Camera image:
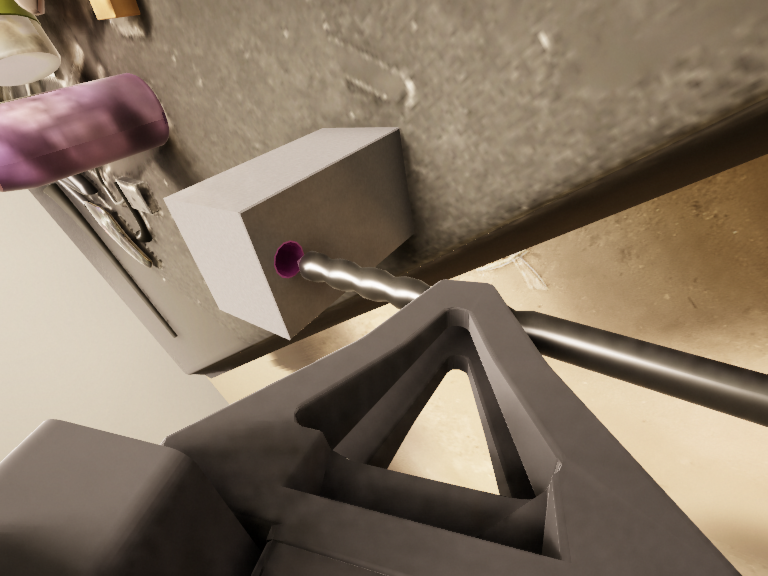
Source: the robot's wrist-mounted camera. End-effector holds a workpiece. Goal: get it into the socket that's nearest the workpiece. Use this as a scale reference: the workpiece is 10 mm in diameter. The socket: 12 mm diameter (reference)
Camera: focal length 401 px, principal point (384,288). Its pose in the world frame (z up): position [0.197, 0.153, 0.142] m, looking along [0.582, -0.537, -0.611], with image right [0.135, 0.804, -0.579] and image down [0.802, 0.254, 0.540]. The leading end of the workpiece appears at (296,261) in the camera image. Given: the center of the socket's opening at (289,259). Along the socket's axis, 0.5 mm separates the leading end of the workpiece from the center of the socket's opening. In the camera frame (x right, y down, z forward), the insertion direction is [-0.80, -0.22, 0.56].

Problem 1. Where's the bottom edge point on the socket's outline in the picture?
(284,276)
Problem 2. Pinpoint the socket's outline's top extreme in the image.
(294,242)
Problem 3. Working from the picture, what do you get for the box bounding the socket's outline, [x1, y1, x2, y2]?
[275, 242, 302, 276]
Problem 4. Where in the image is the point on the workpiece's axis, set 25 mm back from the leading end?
(356,278)
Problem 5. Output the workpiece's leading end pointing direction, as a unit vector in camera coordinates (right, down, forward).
[-0.84, -0.25, 0.48]
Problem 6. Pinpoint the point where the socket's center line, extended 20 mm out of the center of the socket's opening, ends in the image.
(332,271)
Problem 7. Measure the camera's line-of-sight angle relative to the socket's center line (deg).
42
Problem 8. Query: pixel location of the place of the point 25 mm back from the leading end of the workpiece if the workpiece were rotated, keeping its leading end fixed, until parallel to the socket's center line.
(351,275)
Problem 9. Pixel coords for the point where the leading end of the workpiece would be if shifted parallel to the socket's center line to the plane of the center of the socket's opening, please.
(296,261)
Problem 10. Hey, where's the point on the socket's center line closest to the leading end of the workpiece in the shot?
(290,259)
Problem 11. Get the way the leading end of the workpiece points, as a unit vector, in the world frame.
[-0.04, -1.00, 0.06]
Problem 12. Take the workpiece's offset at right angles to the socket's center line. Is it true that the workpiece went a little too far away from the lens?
Yes
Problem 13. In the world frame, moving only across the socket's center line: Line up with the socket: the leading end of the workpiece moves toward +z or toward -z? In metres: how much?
0.0023 m +z
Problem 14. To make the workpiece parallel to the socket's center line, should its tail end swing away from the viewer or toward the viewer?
Toward
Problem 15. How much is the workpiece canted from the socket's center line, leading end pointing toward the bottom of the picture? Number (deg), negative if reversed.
-1
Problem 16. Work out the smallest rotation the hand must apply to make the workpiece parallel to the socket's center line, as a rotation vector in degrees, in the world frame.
[4, 0, 5]
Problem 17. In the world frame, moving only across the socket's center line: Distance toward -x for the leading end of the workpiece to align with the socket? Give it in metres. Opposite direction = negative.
0.0019
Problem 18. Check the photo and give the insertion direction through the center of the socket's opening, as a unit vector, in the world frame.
[0.04, -1.00, 0.00]
